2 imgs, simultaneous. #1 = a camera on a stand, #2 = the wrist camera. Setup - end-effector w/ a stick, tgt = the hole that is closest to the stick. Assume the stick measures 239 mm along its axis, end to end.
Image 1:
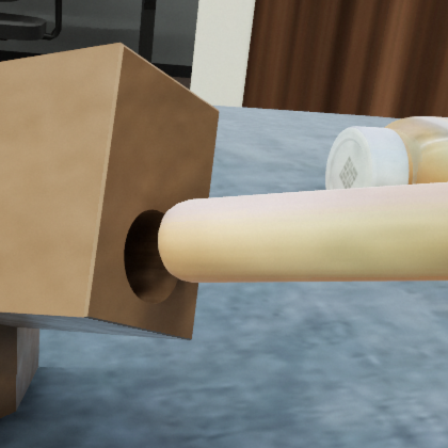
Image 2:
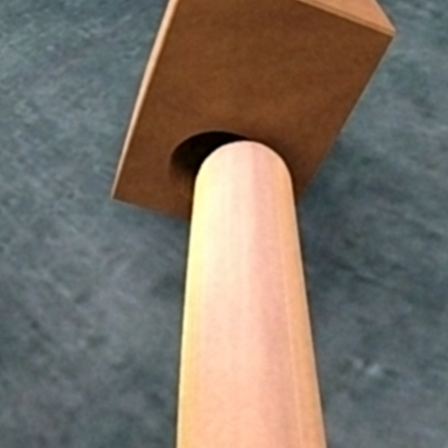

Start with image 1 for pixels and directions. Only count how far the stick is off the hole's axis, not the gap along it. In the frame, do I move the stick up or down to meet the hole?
down

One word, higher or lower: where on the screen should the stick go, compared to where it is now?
lower

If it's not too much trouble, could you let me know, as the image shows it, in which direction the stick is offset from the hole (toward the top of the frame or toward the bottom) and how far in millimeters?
Toward the top of the frame, 2.8 mm

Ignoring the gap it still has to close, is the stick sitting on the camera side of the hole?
No

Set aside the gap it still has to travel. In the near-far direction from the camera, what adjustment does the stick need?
Move it nearer the camera.

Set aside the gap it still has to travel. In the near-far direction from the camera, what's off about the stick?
It's too far from the camera.
